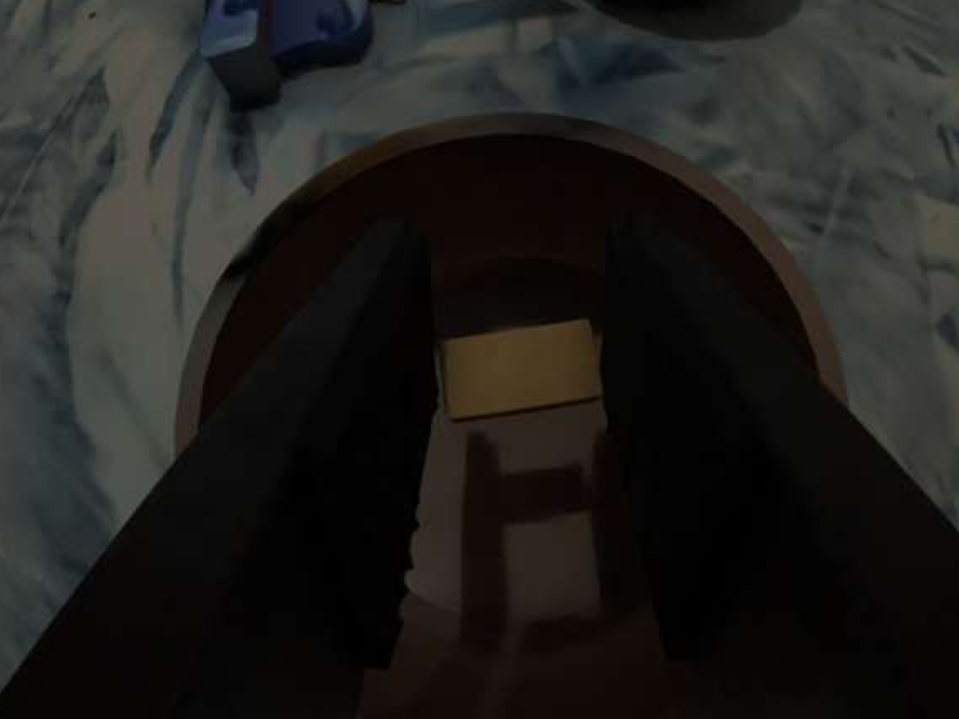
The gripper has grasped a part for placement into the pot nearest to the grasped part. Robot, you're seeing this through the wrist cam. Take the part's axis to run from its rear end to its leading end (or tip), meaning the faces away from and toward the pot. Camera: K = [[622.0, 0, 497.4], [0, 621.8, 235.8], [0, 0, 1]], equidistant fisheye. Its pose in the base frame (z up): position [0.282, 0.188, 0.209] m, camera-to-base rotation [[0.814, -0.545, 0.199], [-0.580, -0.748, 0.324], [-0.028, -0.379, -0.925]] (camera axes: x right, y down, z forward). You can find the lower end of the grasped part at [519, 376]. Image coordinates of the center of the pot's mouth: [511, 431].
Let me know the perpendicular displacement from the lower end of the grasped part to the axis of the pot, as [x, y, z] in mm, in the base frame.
[-5.2, -5.4, 0.0]

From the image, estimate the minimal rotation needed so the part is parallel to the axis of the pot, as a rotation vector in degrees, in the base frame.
[0, -1, 0]

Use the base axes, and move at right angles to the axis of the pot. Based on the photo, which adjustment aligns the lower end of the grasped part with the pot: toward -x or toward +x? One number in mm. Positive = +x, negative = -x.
-5.2

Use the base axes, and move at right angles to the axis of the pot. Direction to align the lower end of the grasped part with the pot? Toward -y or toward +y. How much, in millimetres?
-y, 5.4 mm

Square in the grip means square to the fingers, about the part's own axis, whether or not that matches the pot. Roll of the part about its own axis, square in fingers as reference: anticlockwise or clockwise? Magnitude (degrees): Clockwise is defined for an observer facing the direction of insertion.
anticlockwise, 8°

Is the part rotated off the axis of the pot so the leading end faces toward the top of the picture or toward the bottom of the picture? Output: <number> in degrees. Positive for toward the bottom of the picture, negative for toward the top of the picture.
0

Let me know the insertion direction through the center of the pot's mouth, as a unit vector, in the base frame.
[0.00, 0.00, -1.00]

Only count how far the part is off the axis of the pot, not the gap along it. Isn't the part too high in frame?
Yes

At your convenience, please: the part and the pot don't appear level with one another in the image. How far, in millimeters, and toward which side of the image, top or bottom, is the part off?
Toward the top, 7.4 mm
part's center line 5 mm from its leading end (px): [519, 369]
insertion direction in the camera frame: [0.03, 0.38, 0.93]
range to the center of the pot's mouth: 8.4 cm
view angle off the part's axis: 10°
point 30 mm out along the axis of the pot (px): [509, 405]
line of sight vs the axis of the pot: 4°

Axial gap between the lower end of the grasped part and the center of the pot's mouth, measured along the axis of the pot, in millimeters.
Unclear from nearly end-on: probably 0 to 4 mm. A look from the side would help.
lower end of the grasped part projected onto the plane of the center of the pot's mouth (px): [519, 377]
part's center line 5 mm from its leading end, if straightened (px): [519, 369]
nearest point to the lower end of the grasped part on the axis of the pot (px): [511, 431]
